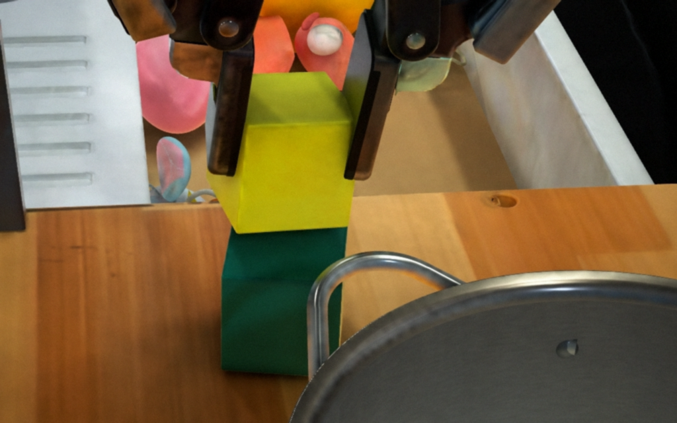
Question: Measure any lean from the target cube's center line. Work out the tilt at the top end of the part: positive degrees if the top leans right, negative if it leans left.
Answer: +4°

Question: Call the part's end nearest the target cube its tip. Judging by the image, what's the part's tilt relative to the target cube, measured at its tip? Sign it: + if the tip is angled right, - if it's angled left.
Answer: -4°

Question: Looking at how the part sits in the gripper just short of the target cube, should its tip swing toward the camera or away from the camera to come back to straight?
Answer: Its tip should swing 4° away from the camera.

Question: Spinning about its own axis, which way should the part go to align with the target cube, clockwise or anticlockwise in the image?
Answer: It should go clockwise.

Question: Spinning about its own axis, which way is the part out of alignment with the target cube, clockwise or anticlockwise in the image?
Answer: It's out anticlockwise.

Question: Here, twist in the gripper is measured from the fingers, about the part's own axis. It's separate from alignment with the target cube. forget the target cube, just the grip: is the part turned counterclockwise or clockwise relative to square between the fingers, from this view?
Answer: counterclockwise

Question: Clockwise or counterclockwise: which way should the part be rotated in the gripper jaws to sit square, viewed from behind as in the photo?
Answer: Clockwise

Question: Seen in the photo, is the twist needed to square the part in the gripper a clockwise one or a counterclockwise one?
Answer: It's a clockwise twist.

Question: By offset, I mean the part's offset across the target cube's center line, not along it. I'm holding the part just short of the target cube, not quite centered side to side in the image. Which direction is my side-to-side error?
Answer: Leftward.

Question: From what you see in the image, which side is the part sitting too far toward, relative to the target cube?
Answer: The left

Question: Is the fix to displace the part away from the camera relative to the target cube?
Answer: No

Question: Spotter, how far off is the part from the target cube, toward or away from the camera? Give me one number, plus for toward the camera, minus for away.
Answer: -8.1 mm
